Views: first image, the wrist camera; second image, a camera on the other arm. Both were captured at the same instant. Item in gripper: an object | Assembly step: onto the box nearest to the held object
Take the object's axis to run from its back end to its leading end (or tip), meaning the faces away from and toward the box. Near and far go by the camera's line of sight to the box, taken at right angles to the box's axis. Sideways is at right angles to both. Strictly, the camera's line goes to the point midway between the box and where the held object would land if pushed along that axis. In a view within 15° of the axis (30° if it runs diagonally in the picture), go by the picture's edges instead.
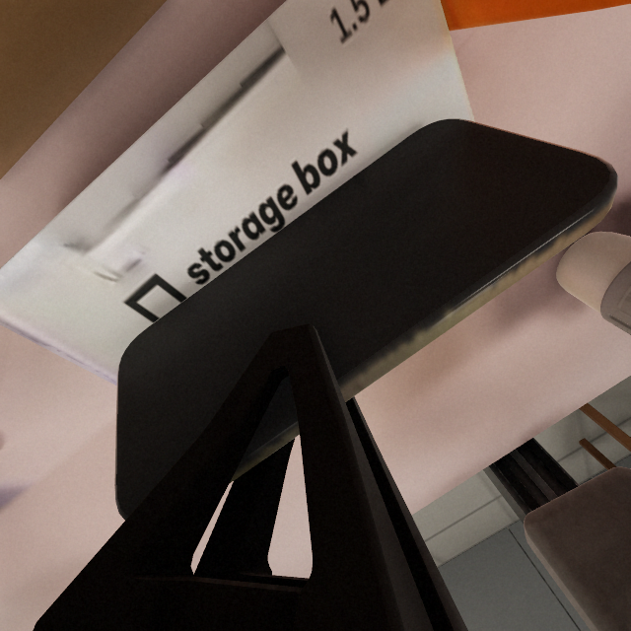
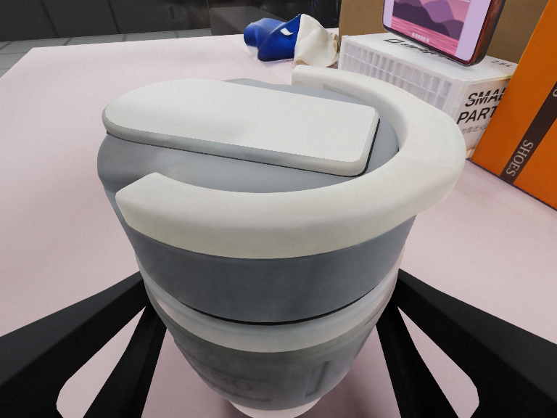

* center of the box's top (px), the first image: (251, 227)
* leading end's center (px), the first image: (280, 240)
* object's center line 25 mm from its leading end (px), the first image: (302, 270)
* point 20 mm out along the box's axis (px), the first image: (258, 244)
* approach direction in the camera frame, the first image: [-0.27, -0.53, 0.80]
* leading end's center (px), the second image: (422, 45)
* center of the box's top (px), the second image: (423, 50)
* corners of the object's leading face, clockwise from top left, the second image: (384, 30), (390, 28), (473, 65), (465, 68)
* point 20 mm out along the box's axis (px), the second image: (429, 30)
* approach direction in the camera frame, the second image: [0.00, 0.75, 0.67]
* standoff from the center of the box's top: 6.6 mm
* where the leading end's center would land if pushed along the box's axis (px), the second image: (420, 51)
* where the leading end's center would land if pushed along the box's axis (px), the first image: (277, 235)
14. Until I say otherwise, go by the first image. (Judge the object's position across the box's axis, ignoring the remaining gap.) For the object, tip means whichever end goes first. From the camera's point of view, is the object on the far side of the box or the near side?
The far side
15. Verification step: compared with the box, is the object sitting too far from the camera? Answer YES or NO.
YES
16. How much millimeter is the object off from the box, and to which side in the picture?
8.6 mm to the right
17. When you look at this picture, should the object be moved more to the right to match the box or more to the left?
left
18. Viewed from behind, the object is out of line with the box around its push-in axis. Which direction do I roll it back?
Counterclockwise
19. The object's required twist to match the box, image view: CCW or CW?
CCW
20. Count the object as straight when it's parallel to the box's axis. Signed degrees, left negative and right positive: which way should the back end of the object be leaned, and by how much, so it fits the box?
-5°
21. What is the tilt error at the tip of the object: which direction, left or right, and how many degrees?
Left, 5°
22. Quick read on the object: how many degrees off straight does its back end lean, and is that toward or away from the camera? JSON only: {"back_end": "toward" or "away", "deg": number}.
{"back_end": "away", "deg": 9}
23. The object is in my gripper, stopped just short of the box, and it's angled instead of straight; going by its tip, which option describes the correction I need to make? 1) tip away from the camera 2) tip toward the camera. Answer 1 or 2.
1
